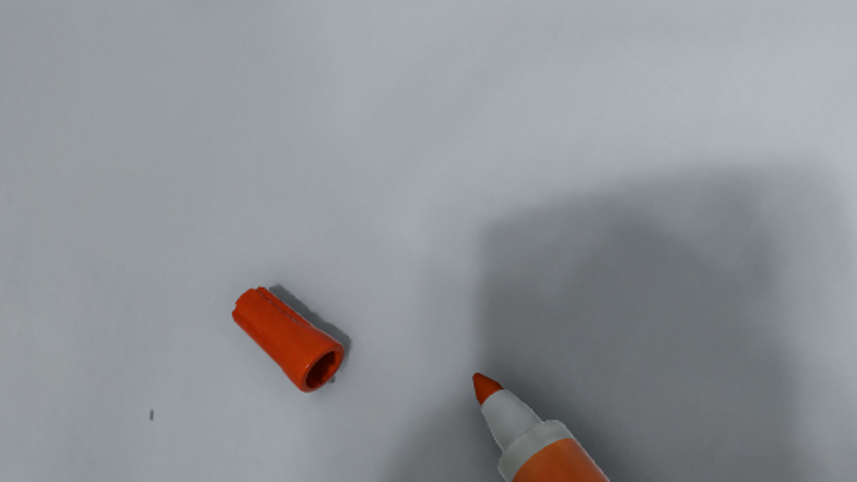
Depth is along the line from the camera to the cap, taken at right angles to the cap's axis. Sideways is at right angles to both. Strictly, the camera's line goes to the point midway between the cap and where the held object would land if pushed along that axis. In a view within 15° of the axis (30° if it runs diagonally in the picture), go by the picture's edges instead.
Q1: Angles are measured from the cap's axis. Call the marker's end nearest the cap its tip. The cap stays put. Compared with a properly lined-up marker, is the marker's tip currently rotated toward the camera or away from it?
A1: The tip is rotated 13° away from the camera.
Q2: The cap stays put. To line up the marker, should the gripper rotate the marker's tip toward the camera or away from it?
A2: Rotate the tip 13° toward the camera.
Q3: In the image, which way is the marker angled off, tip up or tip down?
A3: Tip up
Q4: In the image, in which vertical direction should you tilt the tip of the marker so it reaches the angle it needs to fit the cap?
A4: Down
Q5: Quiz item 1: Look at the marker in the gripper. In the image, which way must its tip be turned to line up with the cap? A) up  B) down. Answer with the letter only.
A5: B
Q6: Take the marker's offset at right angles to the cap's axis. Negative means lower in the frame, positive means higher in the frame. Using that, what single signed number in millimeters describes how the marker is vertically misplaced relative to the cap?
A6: +21.6 mm
